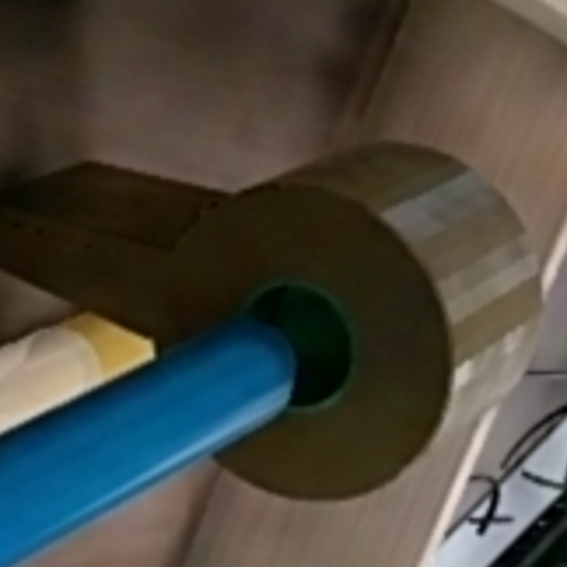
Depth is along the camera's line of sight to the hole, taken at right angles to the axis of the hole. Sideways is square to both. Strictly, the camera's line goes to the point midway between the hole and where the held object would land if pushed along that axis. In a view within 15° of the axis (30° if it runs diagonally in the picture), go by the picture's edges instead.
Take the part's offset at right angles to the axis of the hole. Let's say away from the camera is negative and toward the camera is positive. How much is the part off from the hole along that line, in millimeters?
-4.7 mm

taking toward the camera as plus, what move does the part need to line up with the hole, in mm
+4.7 mm

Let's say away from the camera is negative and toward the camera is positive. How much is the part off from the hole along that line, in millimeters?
-4.7 mm
